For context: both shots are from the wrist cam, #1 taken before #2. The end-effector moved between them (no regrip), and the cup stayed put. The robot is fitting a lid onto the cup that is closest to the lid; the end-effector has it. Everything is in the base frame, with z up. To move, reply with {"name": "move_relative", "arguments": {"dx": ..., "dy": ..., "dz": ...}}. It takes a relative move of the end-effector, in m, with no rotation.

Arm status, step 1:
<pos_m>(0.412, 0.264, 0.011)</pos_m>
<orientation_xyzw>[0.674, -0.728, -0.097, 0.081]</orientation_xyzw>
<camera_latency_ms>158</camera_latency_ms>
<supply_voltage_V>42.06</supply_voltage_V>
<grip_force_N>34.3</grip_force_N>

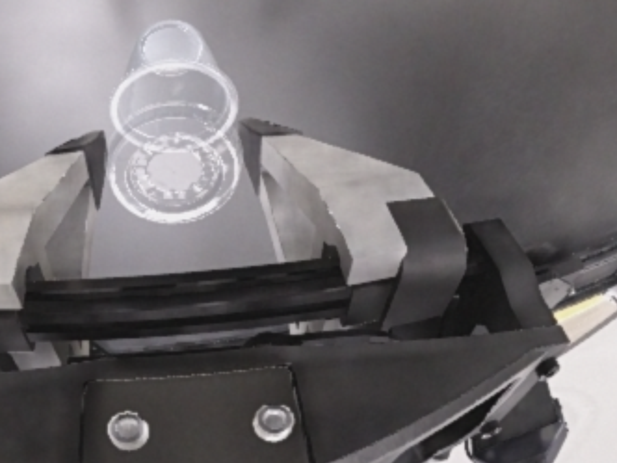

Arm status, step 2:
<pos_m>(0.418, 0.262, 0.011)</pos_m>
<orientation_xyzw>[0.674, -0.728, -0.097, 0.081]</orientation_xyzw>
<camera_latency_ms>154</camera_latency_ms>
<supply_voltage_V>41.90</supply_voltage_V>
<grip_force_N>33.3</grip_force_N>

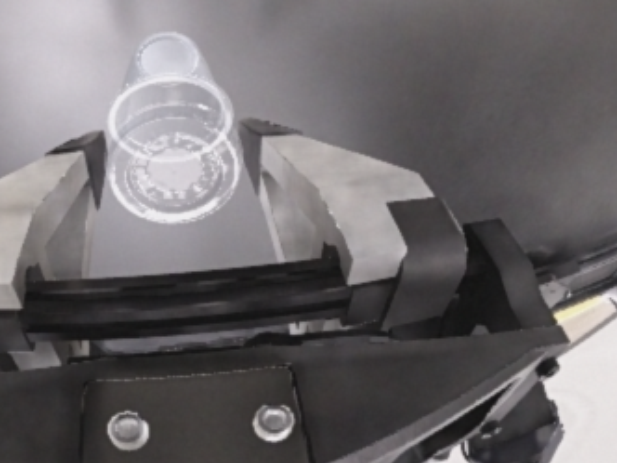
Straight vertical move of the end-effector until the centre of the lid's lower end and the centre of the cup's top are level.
{"name": "move_relative", "arguments": {"dx": 0.000, "dy": 0.000, "dz": -0.012}}
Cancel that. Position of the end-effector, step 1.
(0.412, 0.264, 0.011)
